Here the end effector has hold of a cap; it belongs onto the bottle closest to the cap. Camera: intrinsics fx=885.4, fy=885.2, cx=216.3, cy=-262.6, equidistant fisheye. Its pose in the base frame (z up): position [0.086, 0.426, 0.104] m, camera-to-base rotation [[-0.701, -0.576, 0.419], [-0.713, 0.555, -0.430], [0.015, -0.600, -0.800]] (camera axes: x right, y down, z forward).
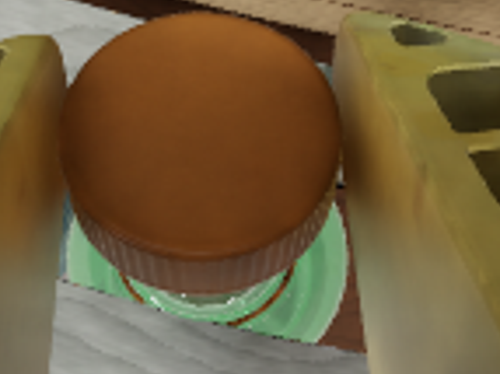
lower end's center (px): (201, 172)
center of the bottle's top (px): (205, 236)
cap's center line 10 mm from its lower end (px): (199, 134)
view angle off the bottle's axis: 5°
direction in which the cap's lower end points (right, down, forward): [0.00, 0.79, 0.62]
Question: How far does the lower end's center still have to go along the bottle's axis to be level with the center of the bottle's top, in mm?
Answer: Unclear from nearly end-on: roughly 26 to 41 mm. A look from the side would settle it.
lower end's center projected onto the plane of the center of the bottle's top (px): (201, 207)
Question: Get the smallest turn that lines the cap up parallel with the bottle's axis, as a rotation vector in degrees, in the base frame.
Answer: [-10, -12, 0]
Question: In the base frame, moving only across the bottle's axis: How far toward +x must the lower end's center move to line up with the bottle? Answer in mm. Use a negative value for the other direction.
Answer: -3.7
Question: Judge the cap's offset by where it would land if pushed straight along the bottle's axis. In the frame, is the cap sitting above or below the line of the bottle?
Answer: Above
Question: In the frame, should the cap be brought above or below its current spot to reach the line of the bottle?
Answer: Below
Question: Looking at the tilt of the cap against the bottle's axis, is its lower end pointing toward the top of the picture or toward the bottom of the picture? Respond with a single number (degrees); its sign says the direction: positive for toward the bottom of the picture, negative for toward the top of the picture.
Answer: 15
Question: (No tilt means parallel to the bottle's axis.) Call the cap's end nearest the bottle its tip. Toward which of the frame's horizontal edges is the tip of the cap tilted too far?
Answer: Toward the bottom edge
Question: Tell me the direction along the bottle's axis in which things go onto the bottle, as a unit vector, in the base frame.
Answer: [0.00, 0.00, -1.00]
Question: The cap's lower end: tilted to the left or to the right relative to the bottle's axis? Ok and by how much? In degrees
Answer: 1° right
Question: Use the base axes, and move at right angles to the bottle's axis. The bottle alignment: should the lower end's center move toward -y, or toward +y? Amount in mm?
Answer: 2.9 mm +y
